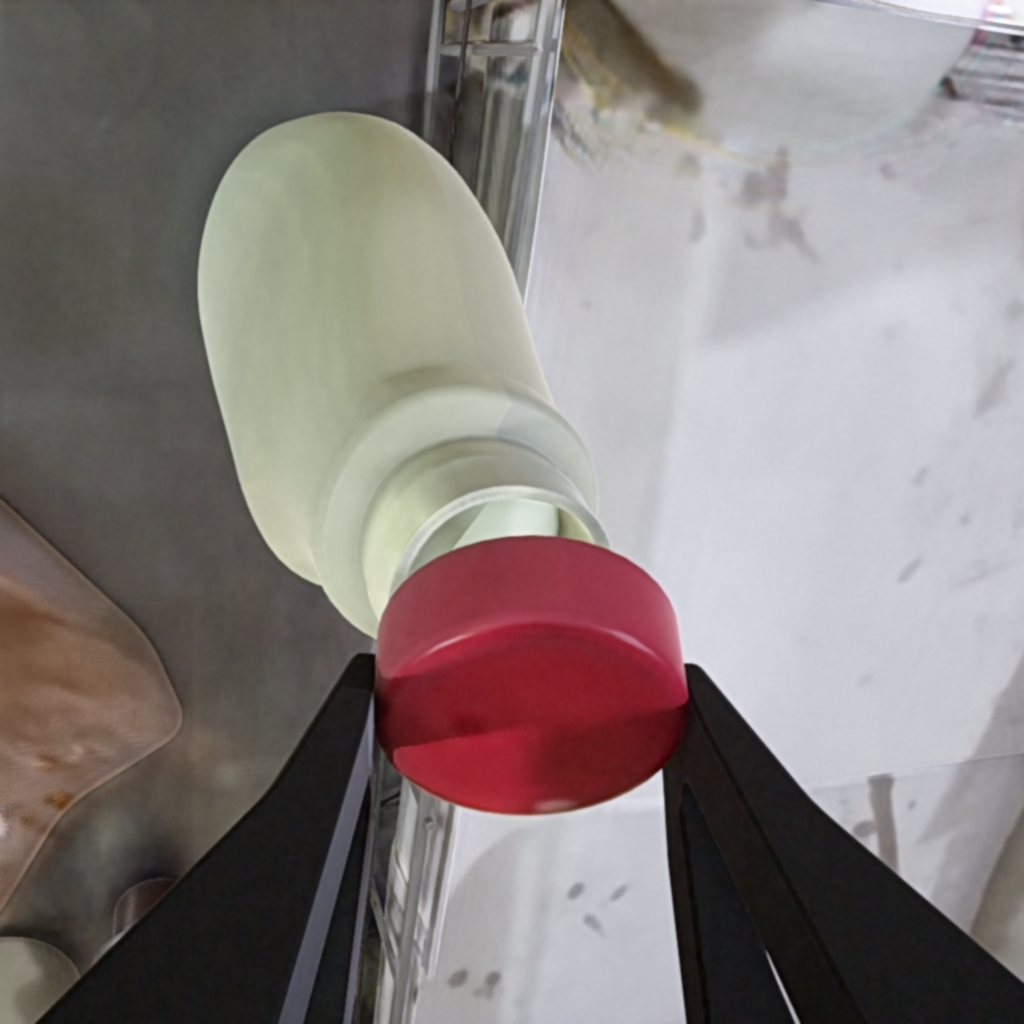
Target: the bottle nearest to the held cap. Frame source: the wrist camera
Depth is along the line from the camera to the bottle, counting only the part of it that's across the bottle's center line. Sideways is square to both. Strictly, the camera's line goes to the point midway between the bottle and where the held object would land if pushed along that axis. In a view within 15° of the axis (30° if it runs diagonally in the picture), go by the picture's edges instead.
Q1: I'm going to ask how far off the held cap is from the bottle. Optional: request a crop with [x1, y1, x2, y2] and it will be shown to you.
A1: [300, 350, 750, 800]
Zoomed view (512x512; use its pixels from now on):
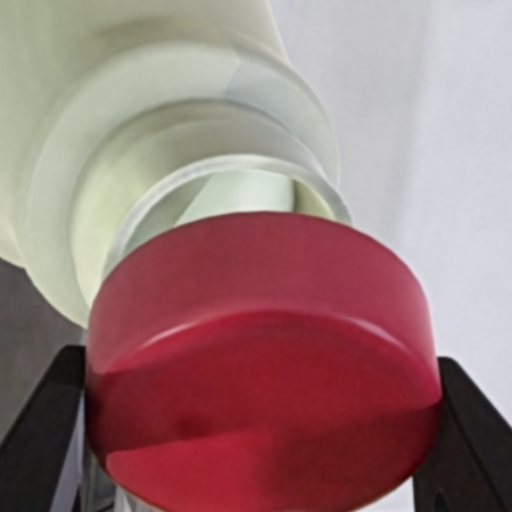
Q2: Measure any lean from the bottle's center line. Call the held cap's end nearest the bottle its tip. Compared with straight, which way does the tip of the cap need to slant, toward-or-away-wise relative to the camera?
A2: Away from the camera
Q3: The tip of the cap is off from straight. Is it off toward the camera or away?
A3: toward
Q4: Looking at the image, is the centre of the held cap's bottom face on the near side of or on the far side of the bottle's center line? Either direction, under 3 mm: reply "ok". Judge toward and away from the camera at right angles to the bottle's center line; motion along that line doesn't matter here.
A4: ok
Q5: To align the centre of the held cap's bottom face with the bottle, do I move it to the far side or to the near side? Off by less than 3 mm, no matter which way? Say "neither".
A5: neither
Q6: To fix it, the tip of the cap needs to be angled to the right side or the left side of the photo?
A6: It needs to be angled to the left side.
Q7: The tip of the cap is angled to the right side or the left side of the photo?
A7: It is angled to the right side.
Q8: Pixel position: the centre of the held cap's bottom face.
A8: [259, 334]
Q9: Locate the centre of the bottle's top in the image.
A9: [231, 277]
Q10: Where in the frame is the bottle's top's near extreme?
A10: [168, 175]
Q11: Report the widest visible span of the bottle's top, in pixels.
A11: 273 px
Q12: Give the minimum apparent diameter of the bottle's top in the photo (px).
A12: 225 px
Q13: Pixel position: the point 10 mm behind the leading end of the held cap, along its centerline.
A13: [261, 405]
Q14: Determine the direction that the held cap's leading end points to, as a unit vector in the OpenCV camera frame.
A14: [-0.02, -0.66, 0.75]
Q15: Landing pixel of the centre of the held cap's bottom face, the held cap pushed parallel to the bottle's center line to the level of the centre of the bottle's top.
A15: [224, 277]
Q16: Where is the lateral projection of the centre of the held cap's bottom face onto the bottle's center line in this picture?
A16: [266, 335]
